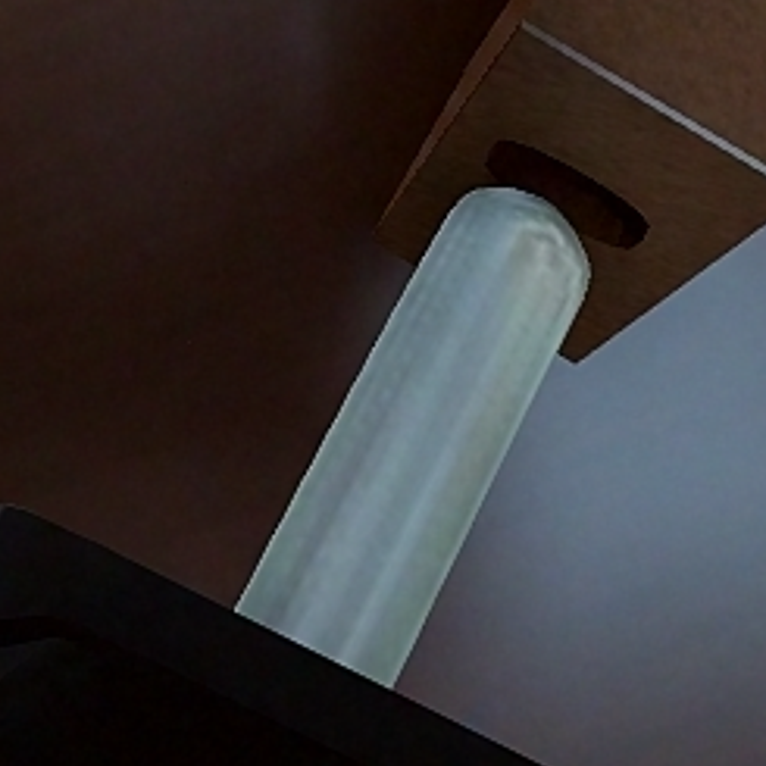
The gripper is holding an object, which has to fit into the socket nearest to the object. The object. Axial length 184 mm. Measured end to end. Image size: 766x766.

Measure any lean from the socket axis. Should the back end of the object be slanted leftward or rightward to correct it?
It should be slanted rightward.
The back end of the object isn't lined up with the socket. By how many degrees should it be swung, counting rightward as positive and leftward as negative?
+2°
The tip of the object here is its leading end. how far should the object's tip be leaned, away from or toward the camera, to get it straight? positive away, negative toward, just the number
-7°
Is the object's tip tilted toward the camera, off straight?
No.
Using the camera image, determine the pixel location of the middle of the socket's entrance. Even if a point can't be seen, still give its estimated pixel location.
x=565, y=195
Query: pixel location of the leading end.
x=540, y=208
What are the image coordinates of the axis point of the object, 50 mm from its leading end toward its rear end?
x=332, y=602
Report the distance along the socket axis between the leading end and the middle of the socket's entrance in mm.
3 mm
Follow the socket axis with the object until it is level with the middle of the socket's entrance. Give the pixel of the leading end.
x=550, y=187
